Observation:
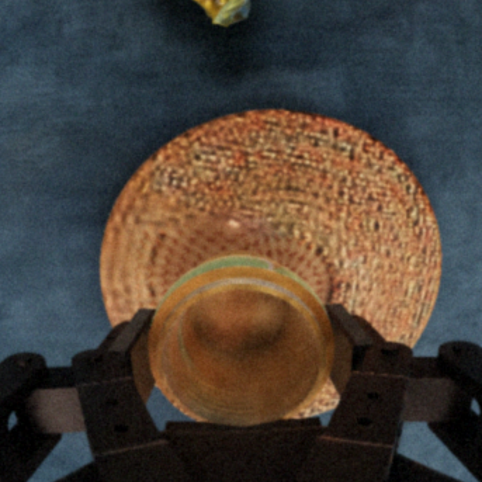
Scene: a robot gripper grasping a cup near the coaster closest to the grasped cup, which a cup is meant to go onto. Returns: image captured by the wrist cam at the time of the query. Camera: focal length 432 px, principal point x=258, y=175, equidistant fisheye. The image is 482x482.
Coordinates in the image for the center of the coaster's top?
x=272, y=293
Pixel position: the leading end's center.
x=239, y=306
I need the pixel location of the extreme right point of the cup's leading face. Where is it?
x=298, y=299
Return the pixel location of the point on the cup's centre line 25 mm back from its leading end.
x=240, y=329
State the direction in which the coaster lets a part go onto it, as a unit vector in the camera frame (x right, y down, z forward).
[-0.06, -0.18, 0.98]
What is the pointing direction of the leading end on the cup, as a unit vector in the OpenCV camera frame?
[-0.05, -0.04, 1.00]
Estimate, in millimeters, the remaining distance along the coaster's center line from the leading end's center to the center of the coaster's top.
10 mm
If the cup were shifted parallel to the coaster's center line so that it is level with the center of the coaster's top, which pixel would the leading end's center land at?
x=239, y=296
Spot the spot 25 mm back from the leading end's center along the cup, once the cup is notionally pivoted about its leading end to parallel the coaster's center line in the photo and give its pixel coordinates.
x=241, y=338
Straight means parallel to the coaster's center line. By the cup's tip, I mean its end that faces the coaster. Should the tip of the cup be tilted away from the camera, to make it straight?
No
